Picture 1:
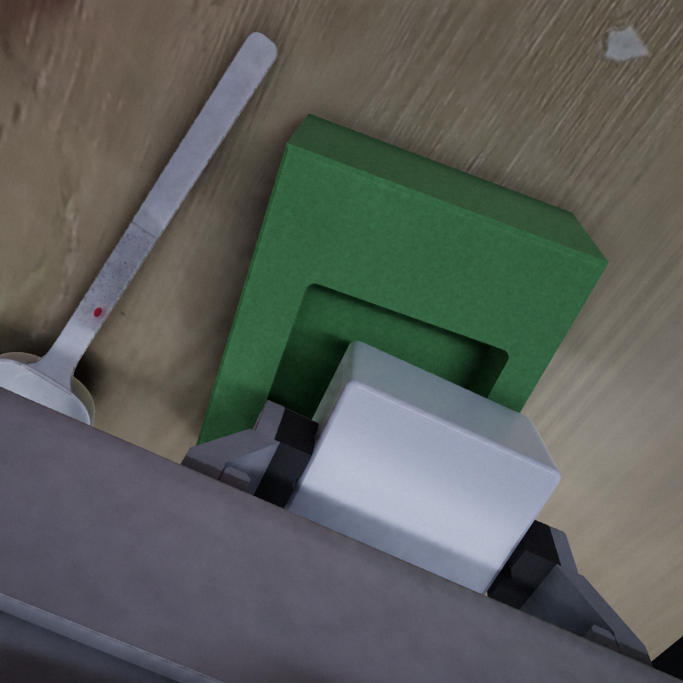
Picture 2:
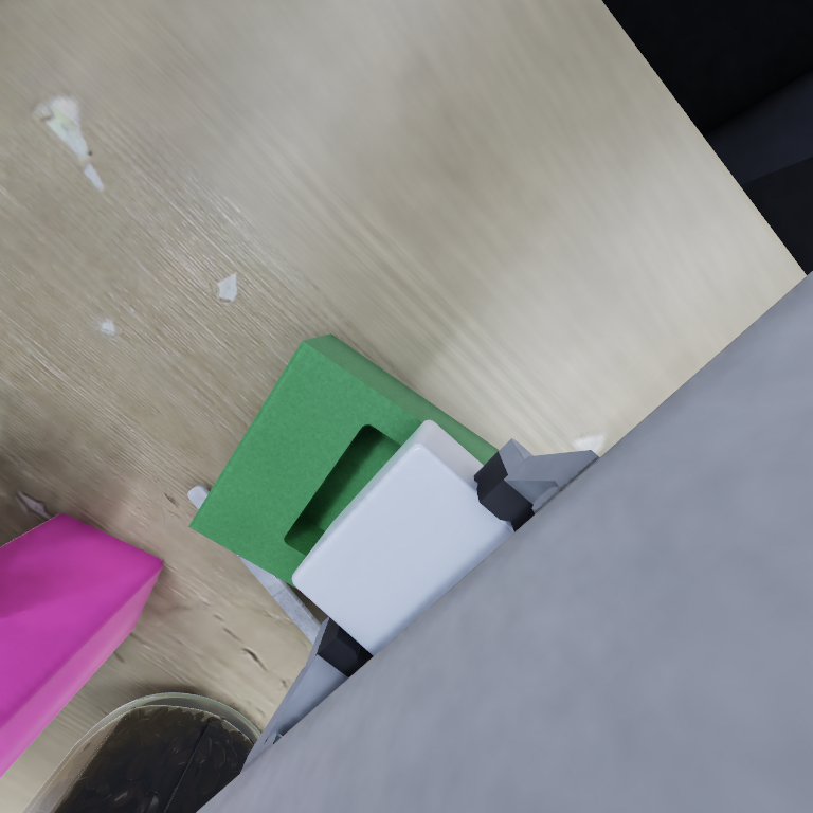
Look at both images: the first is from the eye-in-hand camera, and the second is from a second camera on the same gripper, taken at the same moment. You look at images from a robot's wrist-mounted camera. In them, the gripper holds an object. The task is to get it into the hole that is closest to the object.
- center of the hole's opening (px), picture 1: (373, 401)
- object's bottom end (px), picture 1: (399, 460)
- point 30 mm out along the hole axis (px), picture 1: (368, 470)
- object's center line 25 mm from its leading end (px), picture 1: (403, 511)
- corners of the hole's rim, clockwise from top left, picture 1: (308, 280), (512, 352), (428, 504), (250, 445)
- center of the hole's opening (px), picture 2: (388, 526)
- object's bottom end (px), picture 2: (436, 528)
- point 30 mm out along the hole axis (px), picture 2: (380, 589)
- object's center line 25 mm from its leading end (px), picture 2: (428, 575)
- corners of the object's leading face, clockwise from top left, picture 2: (428, 416), (557, 530), (442, 629), (327, 527)
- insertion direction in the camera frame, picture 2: [0.02, -0.26, 0.97]
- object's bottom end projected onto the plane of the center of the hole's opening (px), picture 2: (434, 518)
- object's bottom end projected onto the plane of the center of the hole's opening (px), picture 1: (399, 447)
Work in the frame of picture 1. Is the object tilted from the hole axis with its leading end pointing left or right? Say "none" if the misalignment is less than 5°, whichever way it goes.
none
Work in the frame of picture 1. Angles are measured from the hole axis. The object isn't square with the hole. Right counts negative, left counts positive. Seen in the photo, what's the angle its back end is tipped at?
-2.4°
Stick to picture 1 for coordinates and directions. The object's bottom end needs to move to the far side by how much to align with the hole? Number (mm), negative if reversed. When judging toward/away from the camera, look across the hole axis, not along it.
-15
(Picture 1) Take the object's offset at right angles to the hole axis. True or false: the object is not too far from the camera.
False
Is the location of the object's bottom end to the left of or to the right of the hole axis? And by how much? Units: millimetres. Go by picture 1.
right, 8 mm
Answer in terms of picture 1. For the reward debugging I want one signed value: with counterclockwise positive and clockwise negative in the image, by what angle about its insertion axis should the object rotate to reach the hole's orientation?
5.1°
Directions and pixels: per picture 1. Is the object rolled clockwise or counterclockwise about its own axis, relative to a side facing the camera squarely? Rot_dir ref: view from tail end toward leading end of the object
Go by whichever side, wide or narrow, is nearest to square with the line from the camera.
clockwise
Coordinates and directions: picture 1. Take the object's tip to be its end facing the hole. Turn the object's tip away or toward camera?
toward
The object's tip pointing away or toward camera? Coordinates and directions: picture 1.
away
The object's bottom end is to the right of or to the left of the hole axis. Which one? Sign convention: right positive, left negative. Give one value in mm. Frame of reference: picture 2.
17
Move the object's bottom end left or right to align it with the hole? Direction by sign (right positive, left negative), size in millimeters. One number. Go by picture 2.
-17
